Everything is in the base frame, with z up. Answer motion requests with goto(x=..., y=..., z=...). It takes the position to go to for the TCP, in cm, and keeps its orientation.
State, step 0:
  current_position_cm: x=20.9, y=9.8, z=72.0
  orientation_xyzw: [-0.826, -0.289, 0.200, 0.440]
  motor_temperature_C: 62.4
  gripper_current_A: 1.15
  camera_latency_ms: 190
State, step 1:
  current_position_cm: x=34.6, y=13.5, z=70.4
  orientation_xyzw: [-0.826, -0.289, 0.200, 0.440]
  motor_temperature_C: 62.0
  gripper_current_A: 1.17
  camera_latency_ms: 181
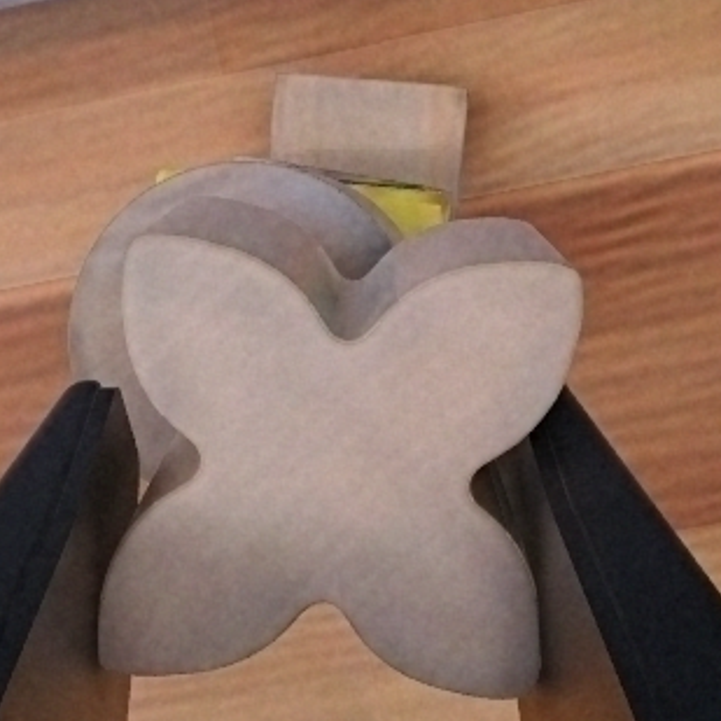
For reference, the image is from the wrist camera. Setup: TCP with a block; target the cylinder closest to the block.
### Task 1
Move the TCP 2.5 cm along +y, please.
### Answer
goto(x=34.6, y=16.0, z=70.4)
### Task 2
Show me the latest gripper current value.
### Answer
1.17 A
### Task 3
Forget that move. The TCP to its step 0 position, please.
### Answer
goto(x=20.9, y=9.8, z=72.0)
